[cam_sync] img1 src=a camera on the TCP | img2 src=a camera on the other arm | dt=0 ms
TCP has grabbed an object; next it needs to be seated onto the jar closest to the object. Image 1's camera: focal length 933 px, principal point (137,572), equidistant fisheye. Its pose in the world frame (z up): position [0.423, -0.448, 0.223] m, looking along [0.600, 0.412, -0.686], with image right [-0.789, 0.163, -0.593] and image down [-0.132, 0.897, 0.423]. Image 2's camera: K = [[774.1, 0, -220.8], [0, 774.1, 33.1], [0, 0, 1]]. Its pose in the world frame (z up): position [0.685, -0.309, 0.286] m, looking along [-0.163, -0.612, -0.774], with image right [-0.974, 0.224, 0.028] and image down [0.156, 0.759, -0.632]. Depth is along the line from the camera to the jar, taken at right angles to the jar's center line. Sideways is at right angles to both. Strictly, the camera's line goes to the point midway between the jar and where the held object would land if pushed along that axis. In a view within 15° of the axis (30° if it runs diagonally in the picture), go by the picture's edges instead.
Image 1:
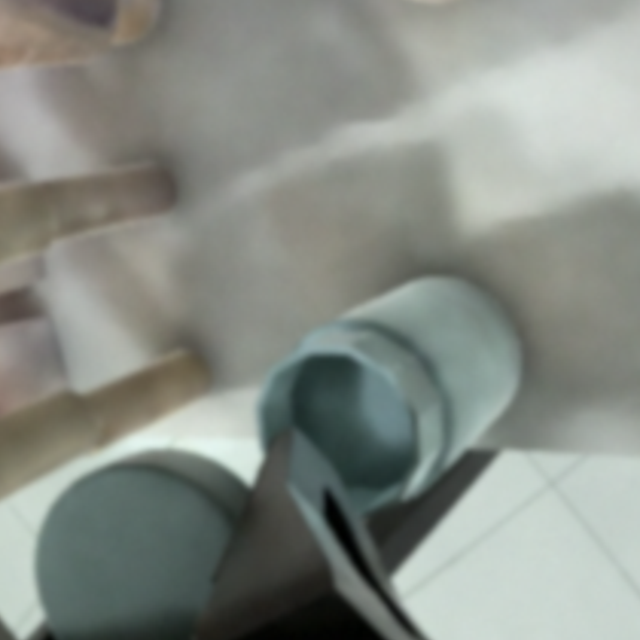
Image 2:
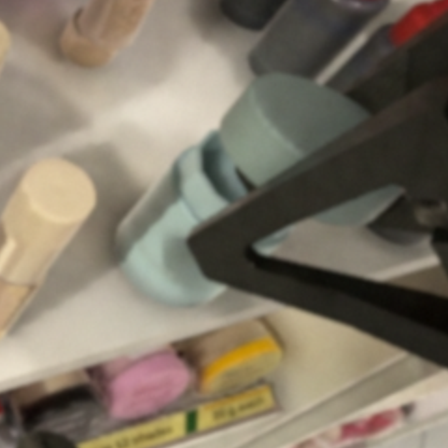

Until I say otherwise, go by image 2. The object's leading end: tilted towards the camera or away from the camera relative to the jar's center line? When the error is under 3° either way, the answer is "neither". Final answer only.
towards
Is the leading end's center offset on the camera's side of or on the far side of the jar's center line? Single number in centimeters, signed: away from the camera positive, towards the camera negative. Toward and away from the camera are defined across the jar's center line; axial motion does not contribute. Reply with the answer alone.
-2.08
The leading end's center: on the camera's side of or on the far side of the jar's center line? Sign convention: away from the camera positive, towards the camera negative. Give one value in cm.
-2.08
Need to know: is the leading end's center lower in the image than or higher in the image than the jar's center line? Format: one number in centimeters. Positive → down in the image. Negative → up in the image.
0.56
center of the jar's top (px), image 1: (334,434)
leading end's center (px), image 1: (175,560)
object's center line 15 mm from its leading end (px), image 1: (142,586)
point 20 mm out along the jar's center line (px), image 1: (286,469)
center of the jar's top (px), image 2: (253,173)
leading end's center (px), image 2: (292,165)
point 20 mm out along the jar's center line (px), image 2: (286,140)
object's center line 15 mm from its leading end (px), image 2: (328,128)
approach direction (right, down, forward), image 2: [-0.03, 0.63, 0.77]
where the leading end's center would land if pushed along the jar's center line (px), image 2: (232,221)
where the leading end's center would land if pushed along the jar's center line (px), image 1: (268,492)
